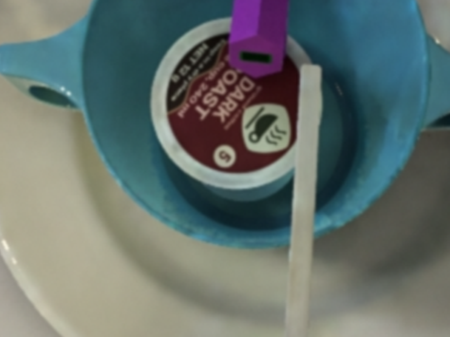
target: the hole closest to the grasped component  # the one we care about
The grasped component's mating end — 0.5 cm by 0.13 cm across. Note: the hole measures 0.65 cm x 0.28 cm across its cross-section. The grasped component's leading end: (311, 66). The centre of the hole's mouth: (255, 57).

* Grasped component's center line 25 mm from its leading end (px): (305, 157)
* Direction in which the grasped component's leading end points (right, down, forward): [0.07, -0.95, 0.32]
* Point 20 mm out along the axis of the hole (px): (248, 126)

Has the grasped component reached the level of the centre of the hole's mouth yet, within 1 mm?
No
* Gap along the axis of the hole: 4.9 mm
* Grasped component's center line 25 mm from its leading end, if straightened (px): (304, 156)
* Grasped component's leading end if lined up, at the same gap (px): (253, 73)
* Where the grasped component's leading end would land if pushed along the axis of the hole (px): (312, 49)

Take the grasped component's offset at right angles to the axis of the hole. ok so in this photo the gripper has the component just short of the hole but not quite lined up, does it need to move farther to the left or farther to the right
farther to the left

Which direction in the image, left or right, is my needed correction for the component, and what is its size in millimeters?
Left, 13.5 mm

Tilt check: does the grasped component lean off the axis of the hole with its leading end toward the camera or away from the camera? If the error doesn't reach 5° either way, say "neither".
neither

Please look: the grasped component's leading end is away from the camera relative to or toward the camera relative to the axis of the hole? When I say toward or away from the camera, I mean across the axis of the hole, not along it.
Toward
